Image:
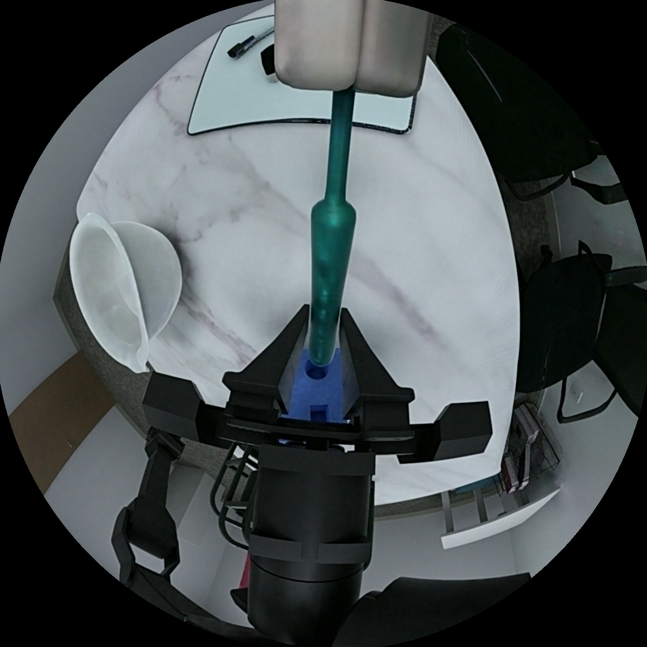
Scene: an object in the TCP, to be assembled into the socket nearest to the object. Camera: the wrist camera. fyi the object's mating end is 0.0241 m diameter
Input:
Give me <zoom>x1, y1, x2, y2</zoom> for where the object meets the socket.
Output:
<zoom>270, 300, 390, 420</zoom>
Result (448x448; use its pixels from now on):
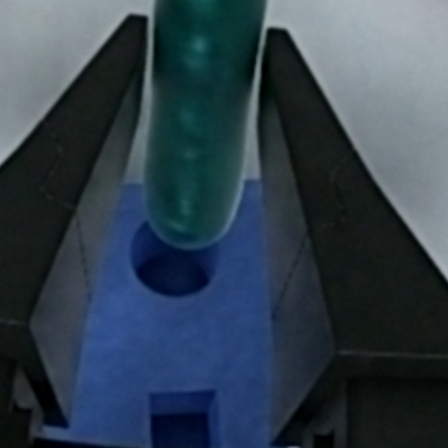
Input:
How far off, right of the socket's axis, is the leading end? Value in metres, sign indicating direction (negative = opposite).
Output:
0.003
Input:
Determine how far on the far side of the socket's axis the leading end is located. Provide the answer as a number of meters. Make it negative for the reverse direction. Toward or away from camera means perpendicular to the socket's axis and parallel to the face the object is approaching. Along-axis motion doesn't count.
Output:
-0.003
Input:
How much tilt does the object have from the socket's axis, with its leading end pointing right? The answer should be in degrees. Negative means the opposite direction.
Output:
1
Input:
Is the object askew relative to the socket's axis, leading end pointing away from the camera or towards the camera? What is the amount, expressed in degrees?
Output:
0 degrees
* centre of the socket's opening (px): (174, 253)
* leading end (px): (189, 211)
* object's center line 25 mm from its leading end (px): (193, 167)
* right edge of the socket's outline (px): (220, 258)
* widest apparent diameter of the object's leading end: 85 px
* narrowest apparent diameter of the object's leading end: 77 px
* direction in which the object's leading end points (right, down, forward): [-0.05, 0.54, 0.84]
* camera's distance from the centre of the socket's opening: 25.6 cm
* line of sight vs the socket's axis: 21 degrees
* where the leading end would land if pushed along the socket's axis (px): (182, 265)
